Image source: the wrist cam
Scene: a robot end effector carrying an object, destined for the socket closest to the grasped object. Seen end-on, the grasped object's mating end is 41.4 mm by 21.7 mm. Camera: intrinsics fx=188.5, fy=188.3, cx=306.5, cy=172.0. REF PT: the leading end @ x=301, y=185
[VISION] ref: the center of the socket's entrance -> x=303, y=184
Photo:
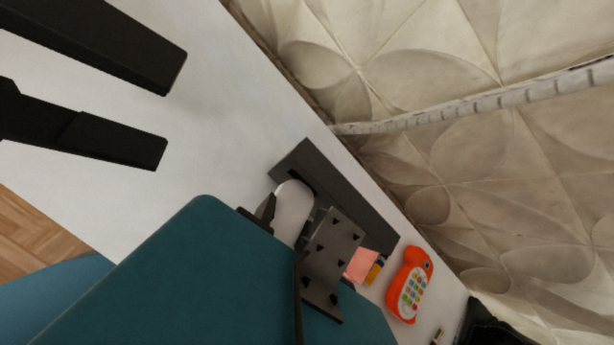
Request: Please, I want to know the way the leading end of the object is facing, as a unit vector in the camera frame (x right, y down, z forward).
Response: [0.42, -0.74, 0.53]
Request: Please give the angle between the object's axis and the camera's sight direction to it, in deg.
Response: 62.3
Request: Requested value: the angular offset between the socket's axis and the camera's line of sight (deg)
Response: 71.8
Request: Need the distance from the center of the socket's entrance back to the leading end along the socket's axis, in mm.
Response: 3
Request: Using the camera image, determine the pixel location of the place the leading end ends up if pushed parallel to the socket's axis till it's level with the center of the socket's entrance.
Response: x=303, y=183
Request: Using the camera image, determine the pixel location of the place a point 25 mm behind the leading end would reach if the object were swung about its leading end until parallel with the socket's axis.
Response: x=287, y=202
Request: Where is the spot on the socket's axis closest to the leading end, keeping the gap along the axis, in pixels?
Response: x=301, y=185
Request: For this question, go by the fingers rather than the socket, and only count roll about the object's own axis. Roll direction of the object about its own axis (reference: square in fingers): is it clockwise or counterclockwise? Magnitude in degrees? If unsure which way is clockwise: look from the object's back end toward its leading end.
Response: 1.2° counterclockwise
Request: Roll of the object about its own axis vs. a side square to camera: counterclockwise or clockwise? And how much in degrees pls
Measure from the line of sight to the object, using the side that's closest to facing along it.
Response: 18.0° clockwise
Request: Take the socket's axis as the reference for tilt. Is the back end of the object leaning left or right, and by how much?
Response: Right, 10.7°
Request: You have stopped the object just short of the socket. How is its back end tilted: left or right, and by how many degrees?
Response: Right, 10.7°
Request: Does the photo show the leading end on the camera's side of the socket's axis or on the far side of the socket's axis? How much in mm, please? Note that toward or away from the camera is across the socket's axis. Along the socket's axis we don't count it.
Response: Can't tell exactly from this view: somewhere between 6 mm to the camera's side and 10 mm to the far side. I'd look again from closer, or from another side.
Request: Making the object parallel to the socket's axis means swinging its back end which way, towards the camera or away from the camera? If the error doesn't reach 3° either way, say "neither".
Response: Away
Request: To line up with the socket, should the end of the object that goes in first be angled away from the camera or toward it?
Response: toward
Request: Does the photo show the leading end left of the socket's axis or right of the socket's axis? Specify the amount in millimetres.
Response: 0 mm
